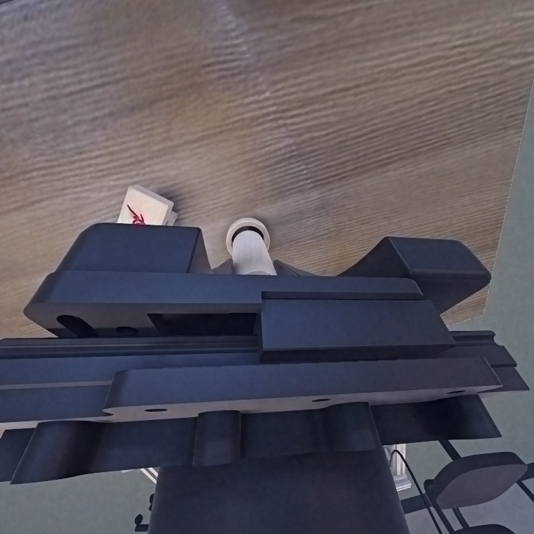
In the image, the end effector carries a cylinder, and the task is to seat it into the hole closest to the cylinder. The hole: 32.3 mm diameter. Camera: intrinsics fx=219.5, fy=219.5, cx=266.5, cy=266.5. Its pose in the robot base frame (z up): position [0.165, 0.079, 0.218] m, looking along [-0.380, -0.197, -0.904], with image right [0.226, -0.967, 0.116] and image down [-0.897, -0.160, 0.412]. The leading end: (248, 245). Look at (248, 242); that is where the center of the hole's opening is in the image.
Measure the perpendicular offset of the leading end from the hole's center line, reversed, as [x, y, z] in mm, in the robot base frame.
[2.4, 0.8, 0.0]
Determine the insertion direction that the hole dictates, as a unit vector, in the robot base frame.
[0.00, 0.00, -1.00]
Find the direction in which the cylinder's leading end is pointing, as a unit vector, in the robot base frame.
[-0.02, 0.01, -1.00]
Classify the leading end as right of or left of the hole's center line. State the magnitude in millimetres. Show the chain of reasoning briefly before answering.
Leading end at (248, 245), hole at (248, 242)
Gap along the axis ≈ 1.8 mm
Pushed straight in, it lands at (248, 245)
Its miss has a component of 0.0 px right
Scale that way ≈ 1.04 px/mm
Offset = 0.0 / 1.04 = 0.0 mm
So: 0.0 mm
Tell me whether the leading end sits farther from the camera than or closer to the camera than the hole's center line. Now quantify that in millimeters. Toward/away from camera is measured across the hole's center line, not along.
Farther, 2.5 mm
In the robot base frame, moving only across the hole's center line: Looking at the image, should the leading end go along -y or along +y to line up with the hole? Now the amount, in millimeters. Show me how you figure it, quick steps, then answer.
Move right ≈ 0.0 mm, along [0.31, -0.95, 0.00]
Move farther from the camera ≈ -2.5 mm, along [-0.95, -0.31, 0.00]
y: 0.0 × -0.95 + -2.5 × -0.31 = 0.8 mm
So: +y, 0.8 mm
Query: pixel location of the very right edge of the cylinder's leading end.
(264, 243)
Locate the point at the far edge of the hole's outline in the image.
(250, 258)
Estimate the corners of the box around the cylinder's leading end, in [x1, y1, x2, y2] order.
[232, 230, 264, 260]
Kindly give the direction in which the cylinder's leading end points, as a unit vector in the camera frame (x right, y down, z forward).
[-0.13, -0.40, 0.91]
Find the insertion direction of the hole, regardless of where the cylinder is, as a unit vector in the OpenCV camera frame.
[-0.12, -0.41, 0.90]
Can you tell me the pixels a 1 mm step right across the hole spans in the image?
1.0
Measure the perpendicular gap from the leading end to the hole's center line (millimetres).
2.5 mm
